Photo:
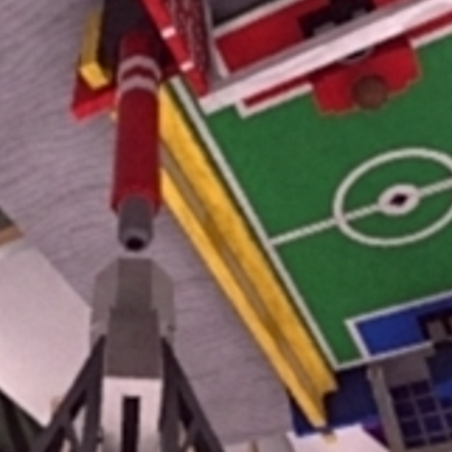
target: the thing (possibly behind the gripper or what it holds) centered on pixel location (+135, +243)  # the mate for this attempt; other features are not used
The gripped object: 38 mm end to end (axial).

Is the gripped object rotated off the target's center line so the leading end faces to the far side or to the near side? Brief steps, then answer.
If it were straight, the gripped object would be seen about 49° from end-on
It's seen about 35° from end-on
Its rear end leans 49 - 35 = 14° to the near side, so its leading end points to the far side
Answer: far side
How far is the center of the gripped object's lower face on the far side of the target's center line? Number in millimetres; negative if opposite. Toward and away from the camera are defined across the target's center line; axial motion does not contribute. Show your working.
Leading end at (133, 289), target at (135, 243)
Gap along the axis ≈ 16.7 mm
Pushed straight on, it lands at (134, 233)
Its miss has a component of 10.8 px to the near side
Scale that way ≈ 3.1 px/mm
Offset = 10.8 / 3.1 = 3.5 mm
Answer: -3.5
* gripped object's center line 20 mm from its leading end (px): (132, 352)
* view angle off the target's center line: 45°
